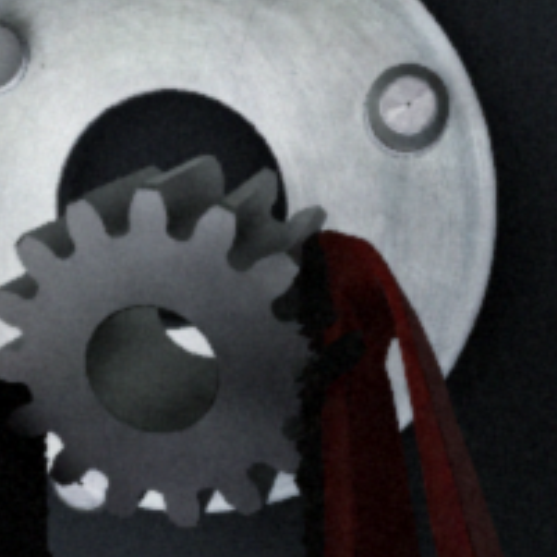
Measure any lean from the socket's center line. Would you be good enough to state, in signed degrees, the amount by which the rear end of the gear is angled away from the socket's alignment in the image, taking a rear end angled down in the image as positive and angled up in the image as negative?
+8°

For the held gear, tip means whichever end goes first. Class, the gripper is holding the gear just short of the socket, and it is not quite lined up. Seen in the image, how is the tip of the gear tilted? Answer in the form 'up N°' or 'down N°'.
up 8°

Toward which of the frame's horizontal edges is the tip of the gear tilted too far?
Toward the top edge

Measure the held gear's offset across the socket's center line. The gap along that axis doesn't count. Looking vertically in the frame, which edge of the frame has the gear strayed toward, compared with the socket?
The bottom edge

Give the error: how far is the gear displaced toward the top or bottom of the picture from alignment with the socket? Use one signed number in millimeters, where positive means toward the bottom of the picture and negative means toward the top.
+10.7 mm

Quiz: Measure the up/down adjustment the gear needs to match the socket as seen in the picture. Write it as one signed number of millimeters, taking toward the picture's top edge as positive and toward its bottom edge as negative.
+10.7 mm

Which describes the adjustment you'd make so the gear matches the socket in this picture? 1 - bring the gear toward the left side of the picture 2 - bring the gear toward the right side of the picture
1
